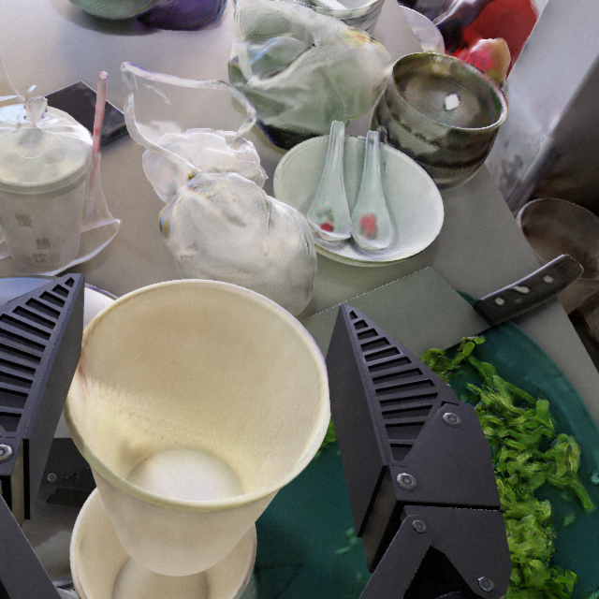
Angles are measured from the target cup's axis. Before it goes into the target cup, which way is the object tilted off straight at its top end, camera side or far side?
Far side
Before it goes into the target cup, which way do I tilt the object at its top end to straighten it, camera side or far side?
Camera side
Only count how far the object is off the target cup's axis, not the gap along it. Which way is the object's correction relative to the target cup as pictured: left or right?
Left
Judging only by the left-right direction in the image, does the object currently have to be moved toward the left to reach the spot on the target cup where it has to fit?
Yes
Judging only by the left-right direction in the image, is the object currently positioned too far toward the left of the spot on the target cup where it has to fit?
No
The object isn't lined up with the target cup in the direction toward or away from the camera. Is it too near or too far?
Too far
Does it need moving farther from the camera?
No.
